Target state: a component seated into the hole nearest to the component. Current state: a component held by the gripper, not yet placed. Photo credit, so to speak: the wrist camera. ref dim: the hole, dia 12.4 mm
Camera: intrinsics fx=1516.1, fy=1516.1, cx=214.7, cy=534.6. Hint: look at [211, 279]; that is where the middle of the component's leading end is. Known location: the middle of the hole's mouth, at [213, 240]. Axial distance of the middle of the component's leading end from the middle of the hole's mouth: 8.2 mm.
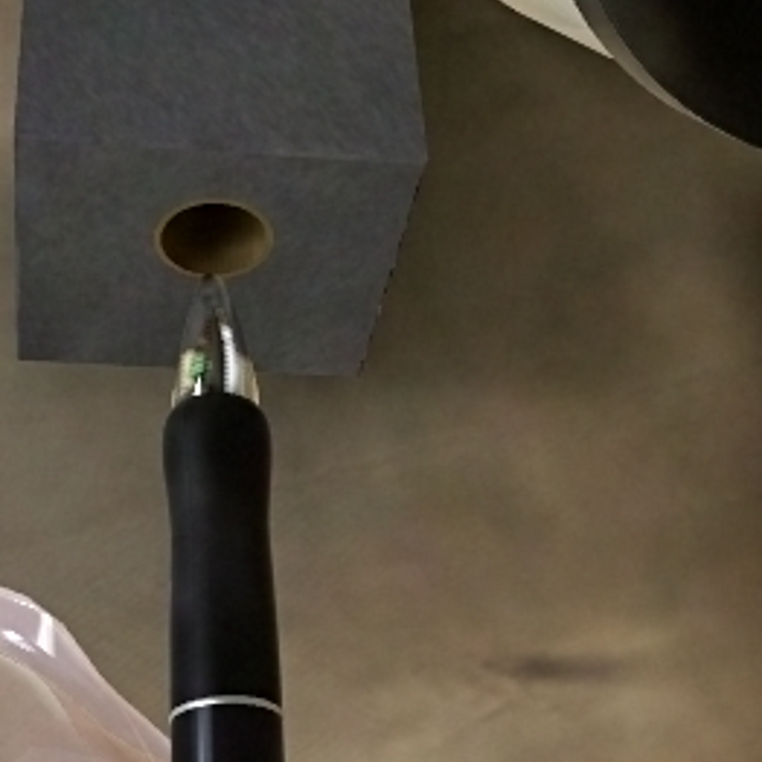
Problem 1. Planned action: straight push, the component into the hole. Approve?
Not yet. Tilt the component's rear end 3° closer to the camera, pivoting on its leading end. Shift the component 2.8 mm farther from the camera. Then push it straight in.
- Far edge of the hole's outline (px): [214, 274]
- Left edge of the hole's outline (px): [160, 241]
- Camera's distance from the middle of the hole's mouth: 18.1 cm
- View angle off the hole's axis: 49°
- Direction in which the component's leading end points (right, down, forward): [-0.03, -0.89, 0.45]
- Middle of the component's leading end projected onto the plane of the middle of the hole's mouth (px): [210, 223]
